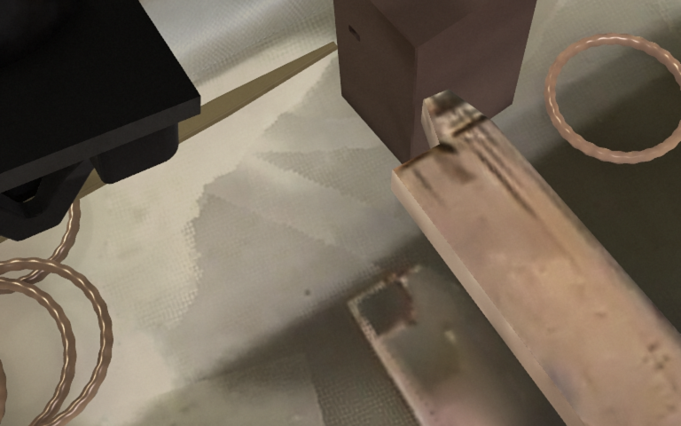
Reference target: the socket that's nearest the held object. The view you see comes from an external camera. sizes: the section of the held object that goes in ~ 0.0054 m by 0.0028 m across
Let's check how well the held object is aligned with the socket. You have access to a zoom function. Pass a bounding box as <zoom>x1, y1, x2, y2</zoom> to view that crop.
<zoom>270, 0, 410, 140</zoom>
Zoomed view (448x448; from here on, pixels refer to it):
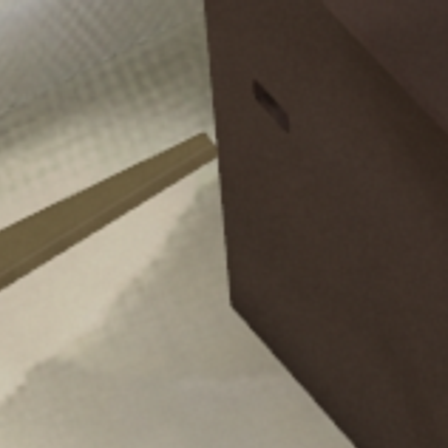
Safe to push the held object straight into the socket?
No. Tilt the held object's tail end 4° toward the bottom of the picture and 2° to the near side, pivoting on its leading end. Shift the held object 4.6 mm to the far side. Then push it straight in.
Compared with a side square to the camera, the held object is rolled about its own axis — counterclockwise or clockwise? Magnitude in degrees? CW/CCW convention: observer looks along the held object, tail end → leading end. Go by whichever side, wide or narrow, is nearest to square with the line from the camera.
Counterclockwise, 33°
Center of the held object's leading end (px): [211, 144]
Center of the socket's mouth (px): [271, 106]
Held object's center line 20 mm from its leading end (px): [41, 236]
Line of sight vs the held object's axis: 74°
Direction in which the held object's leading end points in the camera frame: [0.85, -0.50, 0.19]
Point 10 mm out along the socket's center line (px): [193, 156]
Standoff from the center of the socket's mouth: 9.1 mm
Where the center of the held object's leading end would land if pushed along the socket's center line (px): [283, 98]
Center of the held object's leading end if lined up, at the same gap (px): [200, 151]
